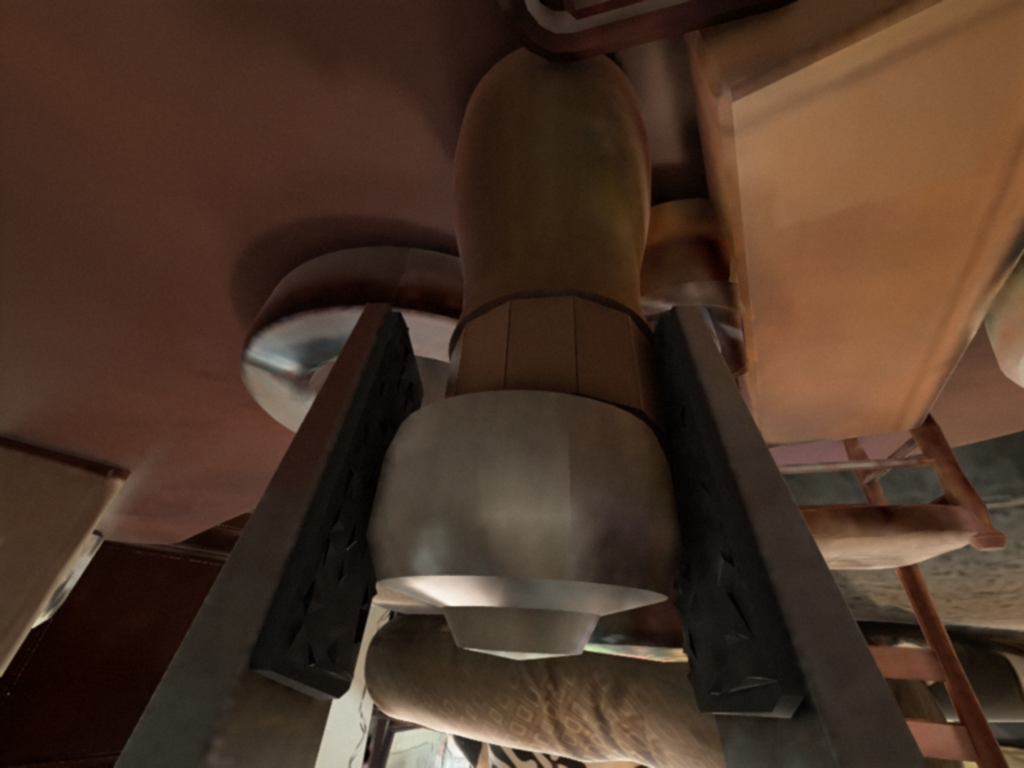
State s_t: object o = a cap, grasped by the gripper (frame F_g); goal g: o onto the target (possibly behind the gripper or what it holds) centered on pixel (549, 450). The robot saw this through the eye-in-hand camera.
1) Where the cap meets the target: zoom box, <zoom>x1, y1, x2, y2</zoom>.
<zoom>250, 268, 750, 768</zoom>
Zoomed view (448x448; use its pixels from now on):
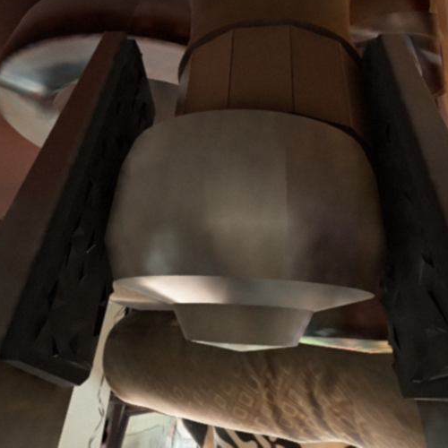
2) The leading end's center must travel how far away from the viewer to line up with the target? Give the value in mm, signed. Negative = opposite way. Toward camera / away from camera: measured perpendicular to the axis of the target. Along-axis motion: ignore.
2
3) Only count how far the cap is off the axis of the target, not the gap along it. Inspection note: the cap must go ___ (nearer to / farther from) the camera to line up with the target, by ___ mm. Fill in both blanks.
Farther from, 2 mm
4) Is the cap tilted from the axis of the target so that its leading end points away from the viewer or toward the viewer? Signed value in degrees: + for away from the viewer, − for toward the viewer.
-1
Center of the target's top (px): (268, 163)
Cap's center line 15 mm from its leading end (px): (243, 257)
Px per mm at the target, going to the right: 5.4
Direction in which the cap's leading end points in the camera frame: [0.05, -0.85, 0.53]
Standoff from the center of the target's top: 2 mm
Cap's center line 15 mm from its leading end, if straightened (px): (243, 257)
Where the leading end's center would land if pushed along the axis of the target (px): (247, 158)
